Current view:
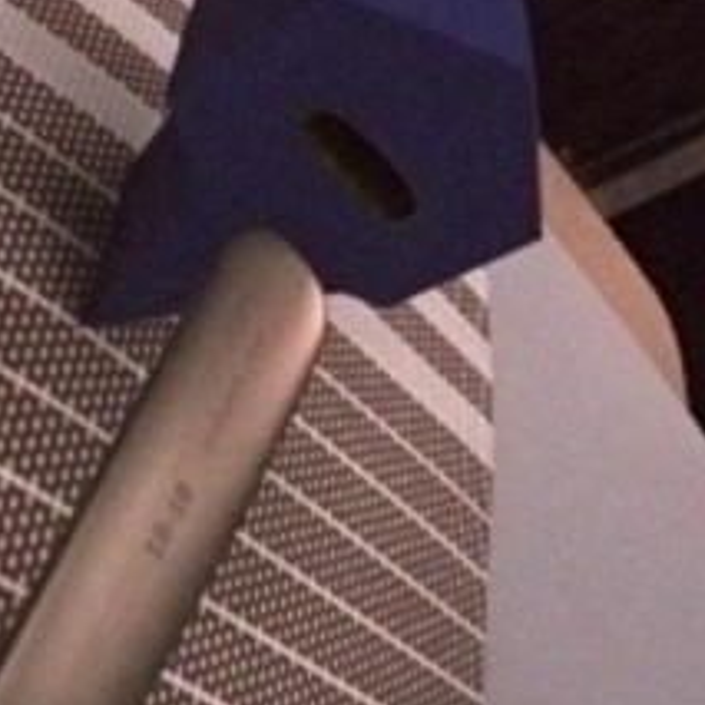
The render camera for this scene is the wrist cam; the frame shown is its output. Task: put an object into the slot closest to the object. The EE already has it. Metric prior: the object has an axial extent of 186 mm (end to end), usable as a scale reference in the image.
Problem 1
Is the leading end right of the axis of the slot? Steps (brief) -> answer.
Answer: Leading end at (294, 256), slot at (360, 166)
Gap along the axis ≈ 17.8 mm
Pushed straight in, it lands at (312, 140)
Its miss has a component of 51.0 px left
Scale that way ≈ 9.53 px/mm
Offset = 51.0 / 9.53 = 5.4 mm
Final answer: No
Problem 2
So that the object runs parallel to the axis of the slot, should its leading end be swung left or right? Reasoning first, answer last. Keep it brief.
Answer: Leading end at (294, 256)
30 mm back along its center line: (172, 489)
If it were straight, that would be at (244, 529)
The difference has a component of 76.3 px left
At about 13.18 px/mm, that's 76.3 / 13.18 = 5.8 mm
Its back end leans asin(5.8 / 30) = 11° that way, so its leading end points right
Final answer: Left
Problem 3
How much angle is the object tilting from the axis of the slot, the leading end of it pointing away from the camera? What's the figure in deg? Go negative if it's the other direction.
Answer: 5
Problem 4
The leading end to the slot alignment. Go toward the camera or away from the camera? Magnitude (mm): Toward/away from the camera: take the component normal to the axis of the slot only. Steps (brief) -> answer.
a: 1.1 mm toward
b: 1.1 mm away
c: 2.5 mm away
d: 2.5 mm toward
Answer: Leading end at (294, 256), slot at (360, 166)
Gap along the axis ≈ 17.8 mm
Pushed straight in, it lands at (312, 140)
Its miss has a component of 18.4 px toward the camera
Scale that way ≈ 7.44 px/mm
Offset = 18.4 / 7.44 = 2.5 mm
Final answer: c
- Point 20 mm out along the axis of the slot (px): (346, 301)
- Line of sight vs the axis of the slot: 39°
